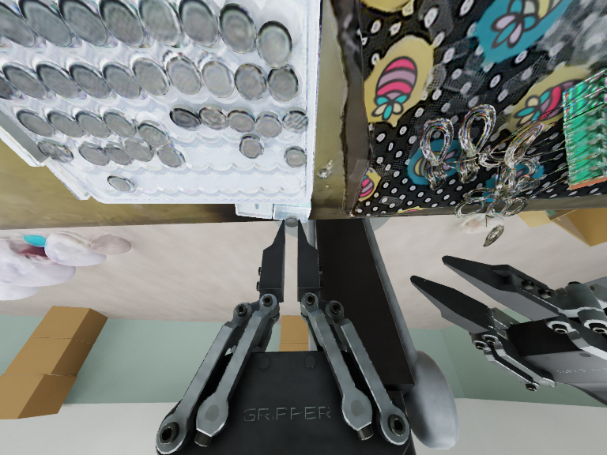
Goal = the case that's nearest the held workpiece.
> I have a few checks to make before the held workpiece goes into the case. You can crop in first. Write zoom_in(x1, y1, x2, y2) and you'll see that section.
zoom_in(230, 160, 330, 260)
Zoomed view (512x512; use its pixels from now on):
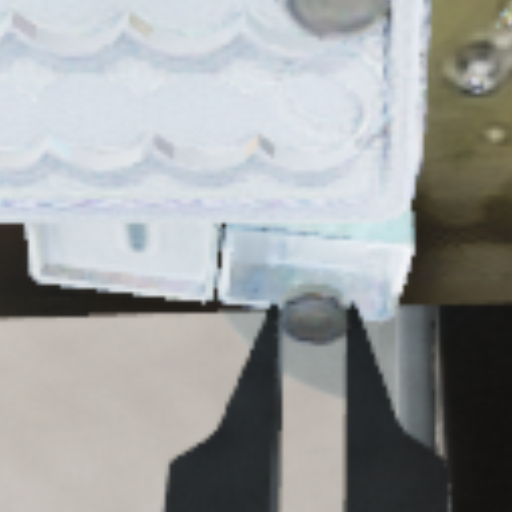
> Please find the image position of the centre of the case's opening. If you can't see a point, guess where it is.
[313, 275]
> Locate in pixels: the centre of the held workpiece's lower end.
[314, 306]
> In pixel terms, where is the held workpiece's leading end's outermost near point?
[315, 279]
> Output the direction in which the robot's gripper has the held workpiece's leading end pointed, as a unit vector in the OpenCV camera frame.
[-0.02, -0.76, 0.65]
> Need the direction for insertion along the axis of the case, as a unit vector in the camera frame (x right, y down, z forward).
[0.00, -0.79, 0.61]
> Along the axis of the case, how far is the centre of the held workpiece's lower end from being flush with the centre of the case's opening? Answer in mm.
2.7 mm
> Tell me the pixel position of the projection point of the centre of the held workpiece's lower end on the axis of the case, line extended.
[312, 288]
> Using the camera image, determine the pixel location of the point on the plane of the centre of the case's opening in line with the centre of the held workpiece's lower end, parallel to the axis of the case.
[314, 292]
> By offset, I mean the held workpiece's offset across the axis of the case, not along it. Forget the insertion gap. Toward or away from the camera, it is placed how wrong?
Too far away from the camera
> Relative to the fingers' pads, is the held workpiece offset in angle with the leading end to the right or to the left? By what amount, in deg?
Hard to tell from this view: probably between 30 degrees left and 16 degrees right. A closer look or another angle would help.
